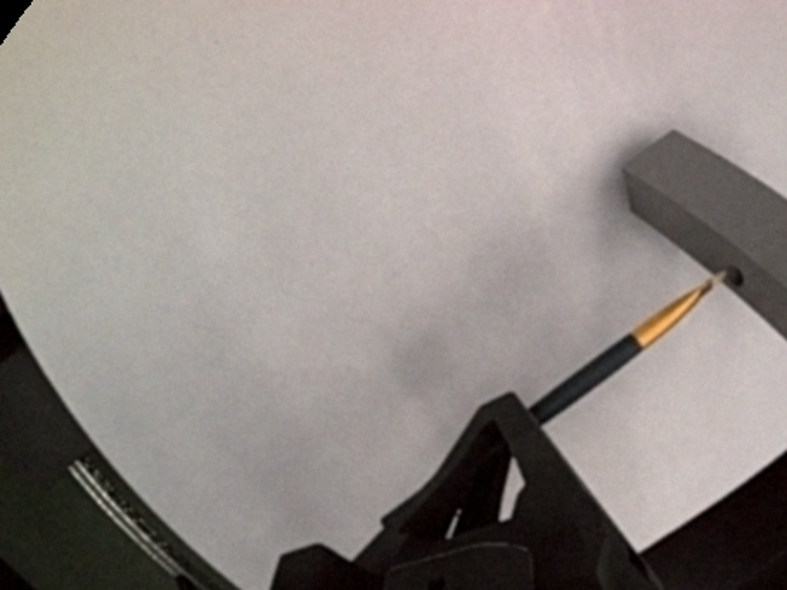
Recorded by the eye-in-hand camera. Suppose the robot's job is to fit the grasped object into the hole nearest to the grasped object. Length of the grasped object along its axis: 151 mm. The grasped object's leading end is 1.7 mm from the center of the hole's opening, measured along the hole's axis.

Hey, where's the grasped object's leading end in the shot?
(725, 272)
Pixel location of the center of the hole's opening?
(734, 276)
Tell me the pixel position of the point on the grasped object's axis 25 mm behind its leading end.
(675, 311)
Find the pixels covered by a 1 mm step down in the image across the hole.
2.8
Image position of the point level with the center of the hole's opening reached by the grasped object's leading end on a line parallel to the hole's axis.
(728, 269)
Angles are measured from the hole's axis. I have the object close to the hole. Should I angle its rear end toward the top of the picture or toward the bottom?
Bottom
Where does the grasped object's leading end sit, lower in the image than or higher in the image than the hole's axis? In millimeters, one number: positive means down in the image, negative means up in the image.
-3.1
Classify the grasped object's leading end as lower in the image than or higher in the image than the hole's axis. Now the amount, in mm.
3.1 mm higher
